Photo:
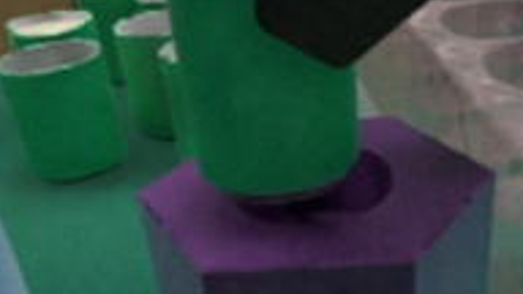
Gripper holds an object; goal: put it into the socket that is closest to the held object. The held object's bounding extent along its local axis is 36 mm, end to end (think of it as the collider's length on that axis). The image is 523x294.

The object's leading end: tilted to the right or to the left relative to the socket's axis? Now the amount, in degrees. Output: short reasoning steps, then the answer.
Leading end at (281, 173)
20 mm back along its center line: (267, 58)
If it were straight, that would be at (268, 58)
The difference has a component of 0.5 px to the left
At about 6.22 px/mm, that's 0.5 / 6.22 = 0.1 mm
Its tail end leans asin(0.1 / 20) = 0° that way
=> 0°

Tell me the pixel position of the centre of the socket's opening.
(312, 181)

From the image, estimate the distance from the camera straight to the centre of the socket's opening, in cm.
14.4 cm

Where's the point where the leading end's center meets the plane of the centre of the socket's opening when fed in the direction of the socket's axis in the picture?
(283, 192)

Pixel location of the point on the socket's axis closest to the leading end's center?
(310, 162)

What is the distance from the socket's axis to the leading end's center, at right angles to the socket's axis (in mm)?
6.4 mm

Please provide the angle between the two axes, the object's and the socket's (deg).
0°
